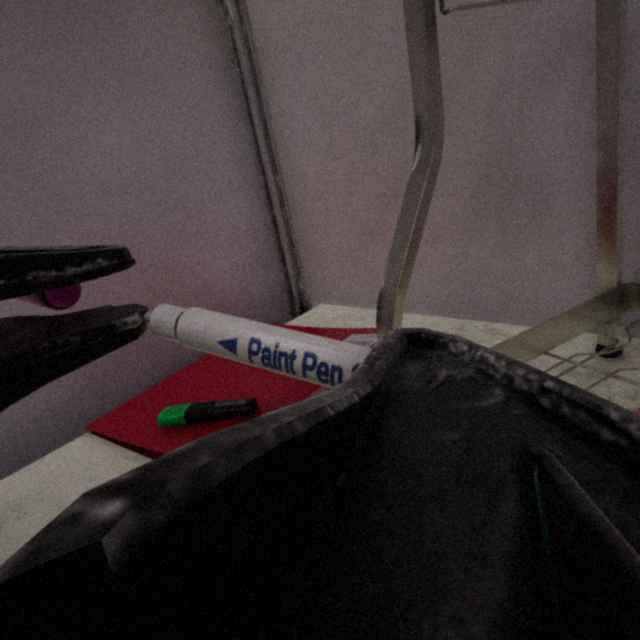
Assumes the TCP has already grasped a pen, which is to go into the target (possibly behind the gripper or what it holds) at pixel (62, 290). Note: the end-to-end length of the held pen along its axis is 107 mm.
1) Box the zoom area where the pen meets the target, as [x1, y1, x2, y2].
[0, 110, 300, 410]
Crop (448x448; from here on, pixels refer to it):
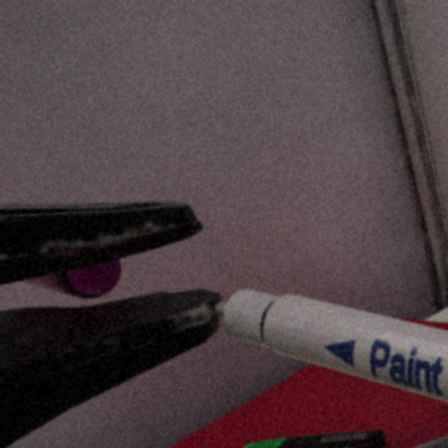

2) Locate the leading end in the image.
(217, 307)

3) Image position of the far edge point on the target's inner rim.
(117, 275)

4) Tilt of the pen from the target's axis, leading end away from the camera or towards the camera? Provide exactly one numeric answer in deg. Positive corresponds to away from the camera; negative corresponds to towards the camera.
-13.0

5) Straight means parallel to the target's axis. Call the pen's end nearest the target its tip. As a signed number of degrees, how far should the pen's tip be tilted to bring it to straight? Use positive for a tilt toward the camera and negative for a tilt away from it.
-13.0°

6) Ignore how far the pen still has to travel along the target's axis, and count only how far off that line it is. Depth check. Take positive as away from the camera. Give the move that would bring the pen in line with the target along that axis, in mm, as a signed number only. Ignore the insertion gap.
-7.7

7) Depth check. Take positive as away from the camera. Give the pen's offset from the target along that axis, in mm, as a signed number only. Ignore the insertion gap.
+7.7

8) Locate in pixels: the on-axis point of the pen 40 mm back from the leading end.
(427, 362)

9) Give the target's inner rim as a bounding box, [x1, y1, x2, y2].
[66, 245, 117, 294]

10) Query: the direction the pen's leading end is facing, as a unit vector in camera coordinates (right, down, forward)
[-0.88, -0.19, 0.44]

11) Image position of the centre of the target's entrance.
(92, 269)

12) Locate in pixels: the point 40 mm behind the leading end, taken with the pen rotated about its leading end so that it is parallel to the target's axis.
(388, 344)

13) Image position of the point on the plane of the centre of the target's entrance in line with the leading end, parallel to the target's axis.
(132, 289)

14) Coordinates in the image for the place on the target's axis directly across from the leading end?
(175, 285)

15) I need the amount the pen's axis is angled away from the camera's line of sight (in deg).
44.0°

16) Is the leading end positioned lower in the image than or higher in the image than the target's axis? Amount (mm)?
Lower, 2.0 mm

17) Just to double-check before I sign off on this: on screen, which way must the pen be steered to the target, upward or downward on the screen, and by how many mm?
Upward, 2.0 mm
